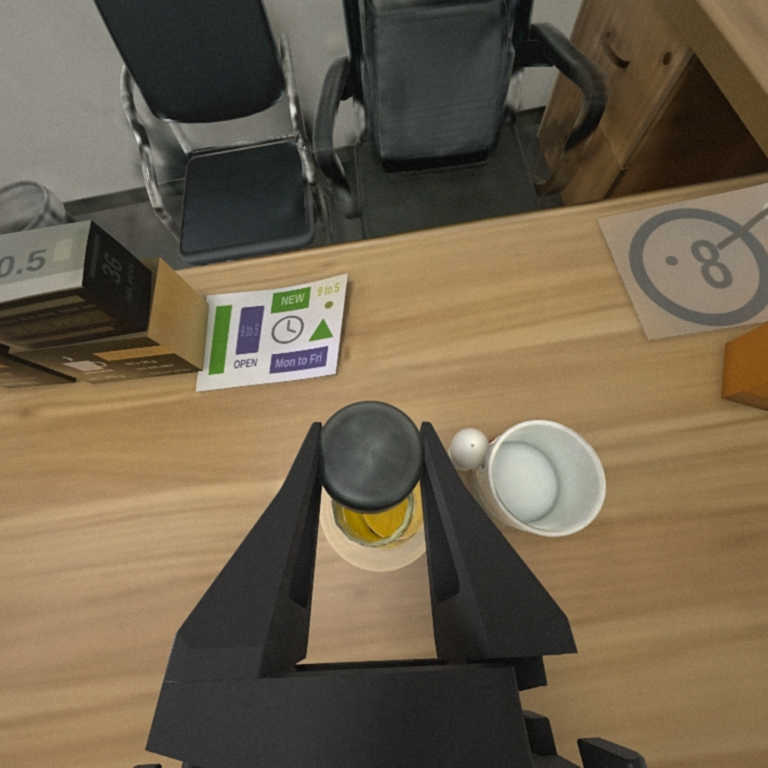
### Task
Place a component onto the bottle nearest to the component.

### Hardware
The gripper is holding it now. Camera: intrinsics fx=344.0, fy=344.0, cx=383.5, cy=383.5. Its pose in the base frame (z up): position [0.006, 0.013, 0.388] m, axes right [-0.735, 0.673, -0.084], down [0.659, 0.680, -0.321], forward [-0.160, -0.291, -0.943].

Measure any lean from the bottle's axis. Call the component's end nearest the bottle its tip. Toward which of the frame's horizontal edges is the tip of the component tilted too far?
Toward the bottom edge
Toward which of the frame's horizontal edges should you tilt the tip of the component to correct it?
Toward the top edge
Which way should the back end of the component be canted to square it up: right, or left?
It should be canted left.
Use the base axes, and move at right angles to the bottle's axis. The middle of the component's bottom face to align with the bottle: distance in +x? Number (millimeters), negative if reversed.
+12
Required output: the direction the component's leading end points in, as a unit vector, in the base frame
[0.16, -0.02, -0.99]
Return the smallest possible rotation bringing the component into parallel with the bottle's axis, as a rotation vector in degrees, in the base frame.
[1, 9, 0]
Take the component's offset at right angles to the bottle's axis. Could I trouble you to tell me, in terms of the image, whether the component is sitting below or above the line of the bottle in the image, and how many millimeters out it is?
Above, 16 mm
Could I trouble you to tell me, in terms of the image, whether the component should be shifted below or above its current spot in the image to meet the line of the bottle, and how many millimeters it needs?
Below, 16 mm
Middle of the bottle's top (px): [370, 502]
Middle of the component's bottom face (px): [369, 460]
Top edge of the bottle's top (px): [371, 461]
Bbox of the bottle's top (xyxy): [331, 461, 411, 546]
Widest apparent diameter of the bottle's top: 85 px
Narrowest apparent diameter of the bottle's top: 79 px
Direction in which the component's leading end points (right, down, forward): [-0.05, 0.41, 0.91]
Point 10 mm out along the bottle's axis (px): [367, 502]
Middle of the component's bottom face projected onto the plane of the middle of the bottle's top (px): [374, 464]
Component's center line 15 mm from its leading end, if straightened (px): [364, 455]
